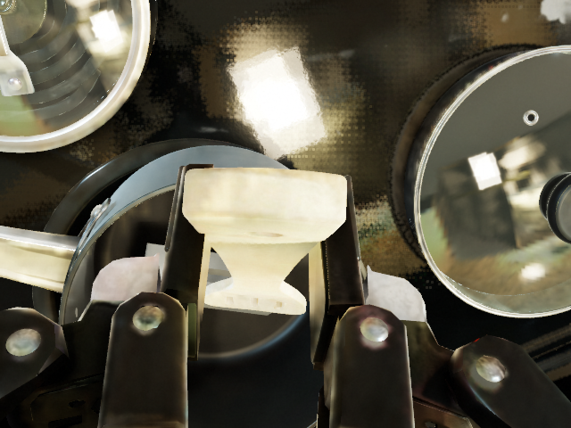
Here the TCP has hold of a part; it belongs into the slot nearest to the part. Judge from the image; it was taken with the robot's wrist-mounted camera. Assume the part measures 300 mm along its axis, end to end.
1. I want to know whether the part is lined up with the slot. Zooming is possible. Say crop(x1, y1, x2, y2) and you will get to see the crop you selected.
crop(110, 98, 440, 428)
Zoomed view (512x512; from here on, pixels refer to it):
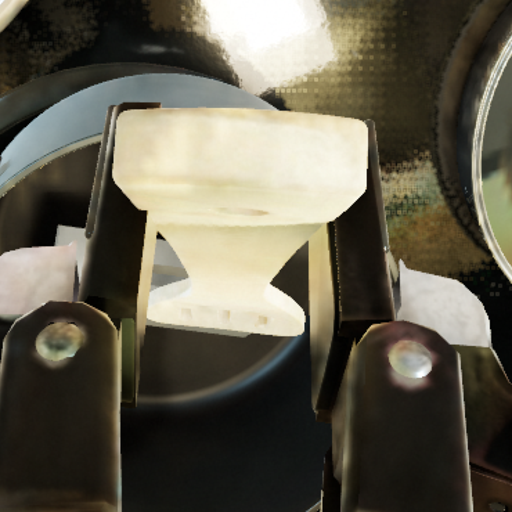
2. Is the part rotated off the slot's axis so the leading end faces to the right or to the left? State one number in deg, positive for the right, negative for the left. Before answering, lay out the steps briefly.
Leading end at (222, 322)
50 mm back along its center line: (224, 313)
If it were straight, that would be at (245, 306)
The difference has a component of 21.0 px to the left
At about 2.8 px/mm, that's 21.0 / 2.8 = 7.5 mm
Its back end leans asin(7.5 / 50) = 9° that way, so its leading end points to the right
Answer: +9
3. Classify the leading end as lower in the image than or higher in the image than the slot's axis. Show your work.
Leading end at (222, 322), slot at (173, 277)
Gap along the axis ≈ 3.2 mm
Pushed straight in, it lands at (221, 323)
Its miss has a component of 44.7 px toward the bottom of the picture
Scale that way ≈ 2.46 px/mm
Offset = 44.7 / 2.46 = 18.2 mm
Answer: Lower
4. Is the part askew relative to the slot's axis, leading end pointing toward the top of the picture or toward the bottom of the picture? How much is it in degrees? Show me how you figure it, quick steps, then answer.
Leading end at (222, 322)
50 mm back along its center line: (224, 313)
If it were straight, that would be at (245, 306)
The difference has a component of 7.2 px toward the bottom of the picture
At about 2.84 px/mm, that's 7.2 / 2.84 = 2.5 mm
Its back end leans asin(2.5 / 50) = 3° that way, so its leading end points toward the top of the picture
Answer: 3° up
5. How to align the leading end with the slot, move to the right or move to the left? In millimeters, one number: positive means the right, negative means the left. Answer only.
-20.0
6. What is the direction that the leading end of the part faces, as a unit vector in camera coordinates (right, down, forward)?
[-0.06, 0.21, 0.98]
